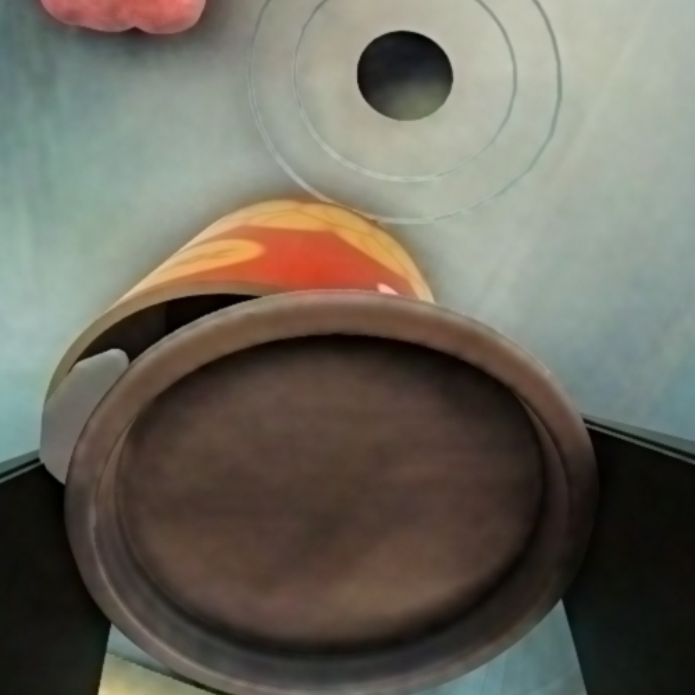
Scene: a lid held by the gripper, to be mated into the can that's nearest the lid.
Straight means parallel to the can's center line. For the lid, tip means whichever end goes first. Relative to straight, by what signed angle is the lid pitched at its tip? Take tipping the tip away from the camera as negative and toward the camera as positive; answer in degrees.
-3°

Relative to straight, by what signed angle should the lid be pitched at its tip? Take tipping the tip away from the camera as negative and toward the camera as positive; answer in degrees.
+3°

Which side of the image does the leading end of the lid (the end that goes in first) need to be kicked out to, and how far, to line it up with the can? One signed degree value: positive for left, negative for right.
-8°

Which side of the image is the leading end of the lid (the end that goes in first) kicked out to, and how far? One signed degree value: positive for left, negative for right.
8°

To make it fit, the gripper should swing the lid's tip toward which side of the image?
Right

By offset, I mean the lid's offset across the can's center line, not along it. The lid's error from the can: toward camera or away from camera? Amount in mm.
Toward camera, 3.8 mm.

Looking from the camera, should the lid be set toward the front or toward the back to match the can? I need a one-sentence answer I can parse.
It should be set toward the back.

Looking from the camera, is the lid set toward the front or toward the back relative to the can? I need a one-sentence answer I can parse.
It is set toward the front.

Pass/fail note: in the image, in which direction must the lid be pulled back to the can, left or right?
Left

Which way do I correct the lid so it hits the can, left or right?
left

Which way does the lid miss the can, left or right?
right
